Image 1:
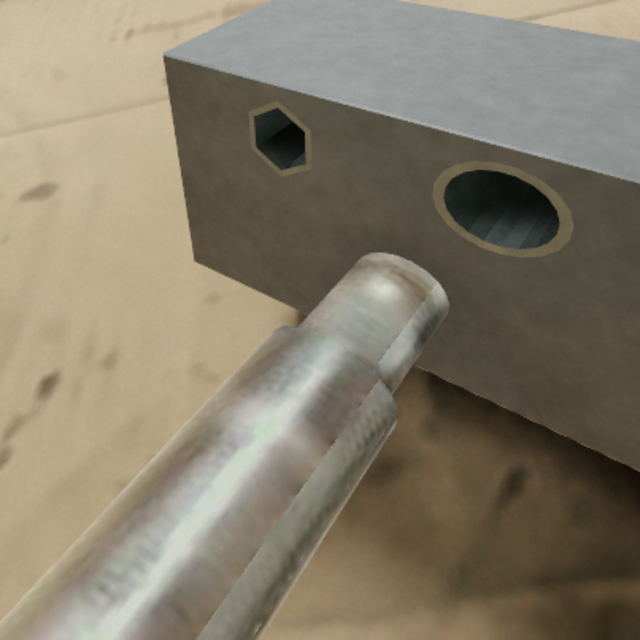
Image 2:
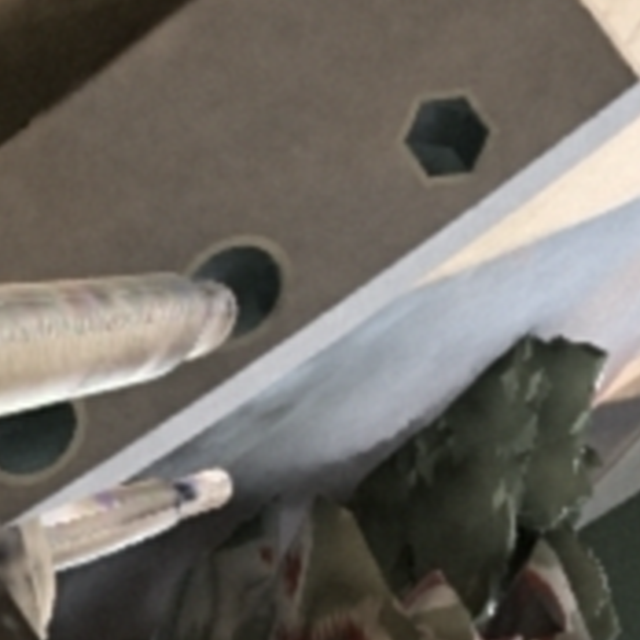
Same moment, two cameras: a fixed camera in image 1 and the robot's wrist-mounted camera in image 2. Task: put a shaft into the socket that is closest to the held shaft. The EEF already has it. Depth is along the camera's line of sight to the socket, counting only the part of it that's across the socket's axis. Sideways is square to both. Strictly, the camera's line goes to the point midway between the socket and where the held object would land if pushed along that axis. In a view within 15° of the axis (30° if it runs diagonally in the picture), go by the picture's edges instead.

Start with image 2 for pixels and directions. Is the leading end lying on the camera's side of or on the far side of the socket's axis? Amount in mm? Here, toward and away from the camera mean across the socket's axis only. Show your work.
Image 2: leading end at (196, 319), socket at (231, 293)
Image 1: leading end at (401, 285), socket at (498, 210)
Let g be the gap along the axis, d the offset away from image 2's camera, and s the offset downward in image 2
s ≈ 2.7 mm
In image 2 it looks 5.1 mm out along the axis: 0.33 g + 0.94 d - 0.02 s = 5.1
In image 1 it looks 13.8 mm out along the axis: 0.61 g + 0.02 d - 0.79 s = 13.8
Solving: g = 26.2 mm, d = -3.7 mm
So: 3.7 mm to the camera's side

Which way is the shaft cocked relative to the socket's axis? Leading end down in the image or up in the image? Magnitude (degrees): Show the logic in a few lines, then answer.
Leading end at (196, 319)
50 mm back along its center line: (26, 348)
If it were straight, that would be at (33, 350)
The difference has a component of 3.1 px up in the image
At about 9.39 px/mm, that's 3.1 / 9.39 = 0.3 mm
Its rear end leans asin(0.3 / 50) = 0° that way
So: 0°

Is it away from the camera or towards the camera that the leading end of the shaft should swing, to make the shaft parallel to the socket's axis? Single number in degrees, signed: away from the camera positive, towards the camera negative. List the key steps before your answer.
Leading end at (196, 319)
50 mm back along its center line: (26, 348)
If it were straight, that would be at (33, 350)
The difference has a component of 6.7 px away from the camera
At about 8.54 px/mm, that's 6.7 / 8.54 = 0.8 mm
Its rear end leans asin(0.8 / 50) = 1° that way, so its leading end points towards the camera
So: +1

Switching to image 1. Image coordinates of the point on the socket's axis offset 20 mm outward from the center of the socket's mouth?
(439, 288)

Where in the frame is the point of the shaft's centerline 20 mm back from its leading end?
(309, 402)

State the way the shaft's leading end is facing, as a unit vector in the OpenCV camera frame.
[0.58, -0.48, 0.66]

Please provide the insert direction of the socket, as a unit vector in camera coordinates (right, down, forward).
[0.59, -0.47, 0.66]

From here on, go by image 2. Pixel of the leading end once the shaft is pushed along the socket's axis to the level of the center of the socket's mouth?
(257, 307)

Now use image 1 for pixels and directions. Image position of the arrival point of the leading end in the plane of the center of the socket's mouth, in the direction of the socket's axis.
(487, 182)

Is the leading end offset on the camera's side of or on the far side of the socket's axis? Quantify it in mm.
2.7 mm to the camera's side

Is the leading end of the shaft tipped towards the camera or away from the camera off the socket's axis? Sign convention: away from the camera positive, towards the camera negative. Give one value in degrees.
0
